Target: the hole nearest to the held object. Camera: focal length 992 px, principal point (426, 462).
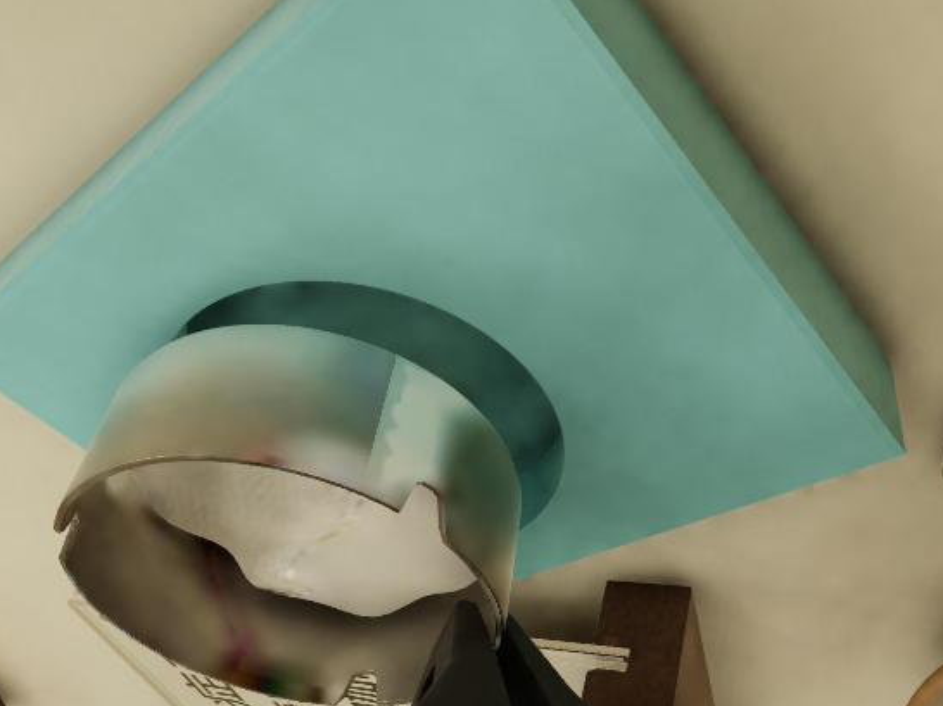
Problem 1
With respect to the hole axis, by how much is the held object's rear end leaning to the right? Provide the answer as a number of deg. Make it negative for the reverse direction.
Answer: 0
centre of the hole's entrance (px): (358, 440)
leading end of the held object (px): (317, 472)
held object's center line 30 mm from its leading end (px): (278, 601)
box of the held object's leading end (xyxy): [117, 320, 520, 584]
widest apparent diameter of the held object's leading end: 414 px
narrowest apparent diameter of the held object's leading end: 245 px
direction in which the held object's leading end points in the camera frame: [0.17, -0.77, 0.62]
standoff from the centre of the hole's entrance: 10.8 mm
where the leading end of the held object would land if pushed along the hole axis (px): (330, 432)
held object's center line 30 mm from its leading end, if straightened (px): (277, 601)
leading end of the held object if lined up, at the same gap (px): (347, 481)
